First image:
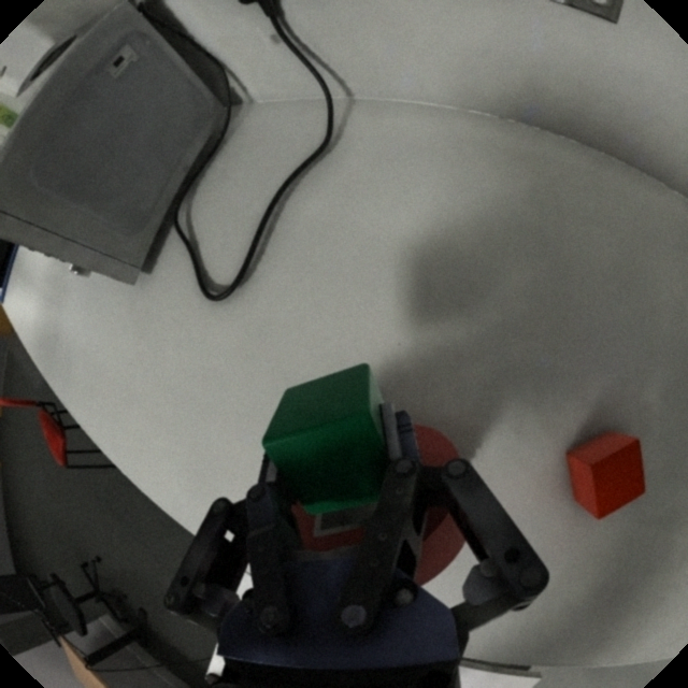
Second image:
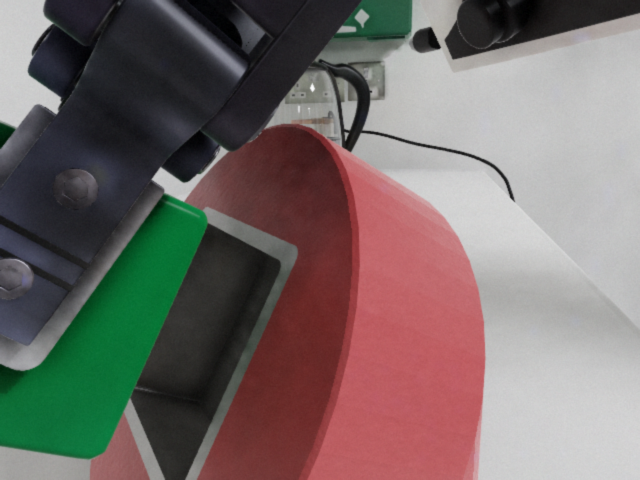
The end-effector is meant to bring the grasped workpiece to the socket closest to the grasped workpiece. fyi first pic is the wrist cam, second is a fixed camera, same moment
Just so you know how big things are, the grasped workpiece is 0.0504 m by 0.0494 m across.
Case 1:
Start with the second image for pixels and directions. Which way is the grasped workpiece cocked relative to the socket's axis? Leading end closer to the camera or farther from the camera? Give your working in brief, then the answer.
If it were straight, the grasped workpiece would be seen about 72° from end-on
It's seen about 77° from end-on
Its rear end leans 77 - 72 = 5° farther from the camera, so its leading end points closer to the camera
Answer: Closer
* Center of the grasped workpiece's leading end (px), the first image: (356, 473)
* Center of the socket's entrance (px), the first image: (363, 486)
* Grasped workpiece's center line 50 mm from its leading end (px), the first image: (318, 399)
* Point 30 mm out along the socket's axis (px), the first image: (340, 450)
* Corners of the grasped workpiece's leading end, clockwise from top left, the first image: (320, 455), (396, 434), (404, 496), (308, 516)
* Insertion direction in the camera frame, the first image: [0.44, 0.85, 0.29]
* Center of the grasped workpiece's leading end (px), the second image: (140, 303)
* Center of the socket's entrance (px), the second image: (191, 335)
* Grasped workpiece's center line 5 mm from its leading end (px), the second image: (118, 296)
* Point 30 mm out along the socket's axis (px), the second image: (60, 298)
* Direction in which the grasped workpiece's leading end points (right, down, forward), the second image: [0.80, 0.37, 0.48]
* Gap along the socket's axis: 13.8 mm
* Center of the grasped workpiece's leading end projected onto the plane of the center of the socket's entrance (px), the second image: (194, 320)
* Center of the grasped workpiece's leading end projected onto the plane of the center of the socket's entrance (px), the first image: (366, 489)
